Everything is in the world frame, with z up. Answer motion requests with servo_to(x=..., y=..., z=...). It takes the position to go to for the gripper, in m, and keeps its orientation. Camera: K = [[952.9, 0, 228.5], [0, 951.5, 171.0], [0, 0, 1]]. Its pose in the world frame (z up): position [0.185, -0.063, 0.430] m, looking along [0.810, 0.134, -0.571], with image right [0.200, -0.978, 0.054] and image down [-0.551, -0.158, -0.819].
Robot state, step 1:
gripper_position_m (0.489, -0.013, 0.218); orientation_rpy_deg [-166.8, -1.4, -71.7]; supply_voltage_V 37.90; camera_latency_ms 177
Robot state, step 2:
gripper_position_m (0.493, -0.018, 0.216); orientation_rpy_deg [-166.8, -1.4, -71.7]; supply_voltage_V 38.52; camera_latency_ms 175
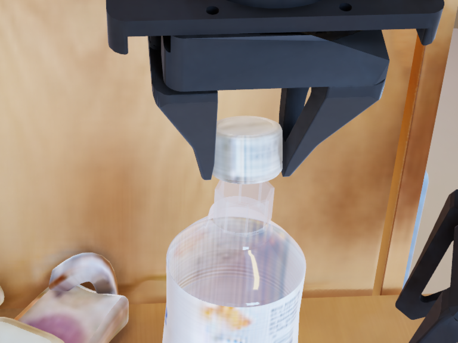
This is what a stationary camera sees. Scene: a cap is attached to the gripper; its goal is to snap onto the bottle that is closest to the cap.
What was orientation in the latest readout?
[-166.8, -1.4, -71.7]
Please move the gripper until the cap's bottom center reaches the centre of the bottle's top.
servo_to(x=0.494, y=-0.018, z=0.207)
